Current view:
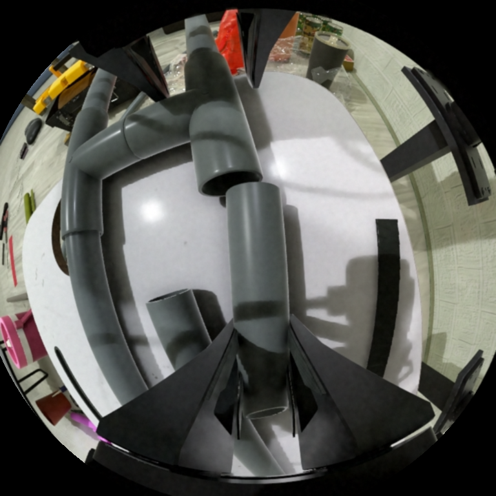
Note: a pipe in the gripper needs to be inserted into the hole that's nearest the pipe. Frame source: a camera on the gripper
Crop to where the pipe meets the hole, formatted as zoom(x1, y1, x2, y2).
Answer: zoom(100, 110, 360, 370)
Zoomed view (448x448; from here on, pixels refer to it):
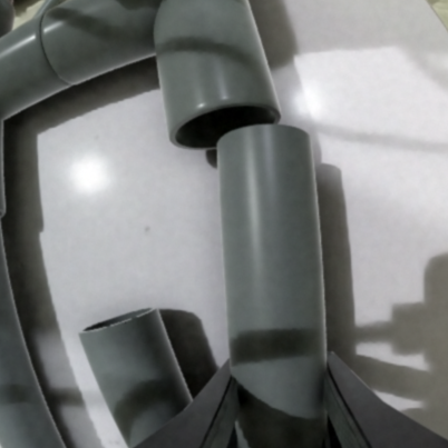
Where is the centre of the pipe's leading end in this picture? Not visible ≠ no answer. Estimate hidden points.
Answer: (264, 142)
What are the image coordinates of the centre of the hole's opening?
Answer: (225, 128)
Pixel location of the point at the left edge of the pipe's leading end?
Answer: (217, 146)
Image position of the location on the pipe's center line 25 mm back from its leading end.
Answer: (270, 230)
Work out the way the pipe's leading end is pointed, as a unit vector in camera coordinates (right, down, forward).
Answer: [-0.06, -1.00, 0.07]
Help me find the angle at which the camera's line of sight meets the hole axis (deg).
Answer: 68.6°
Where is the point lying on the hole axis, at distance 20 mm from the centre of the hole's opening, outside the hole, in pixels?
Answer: (240, 197)
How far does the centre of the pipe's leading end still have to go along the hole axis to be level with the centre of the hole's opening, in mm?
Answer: 6 mm
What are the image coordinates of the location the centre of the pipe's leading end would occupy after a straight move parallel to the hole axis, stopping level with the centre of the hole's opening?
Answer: (259, 124)
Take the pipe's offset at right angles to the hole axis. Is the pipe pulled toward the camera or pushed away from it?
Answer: pushed
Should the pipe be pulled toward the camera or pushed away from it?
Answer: pulled
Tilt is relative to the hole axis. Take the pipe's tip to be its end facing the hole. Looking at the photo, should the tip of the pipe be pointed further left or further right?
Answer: It should be pointed further left.
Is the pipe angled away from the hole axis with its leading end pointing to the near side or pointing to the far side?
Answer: far side
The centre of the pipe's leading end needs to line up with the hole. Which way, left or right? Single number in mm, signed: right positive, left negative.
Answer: -10
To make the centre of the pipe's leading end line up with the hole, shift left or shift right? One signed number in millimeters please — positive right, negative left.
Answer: -10
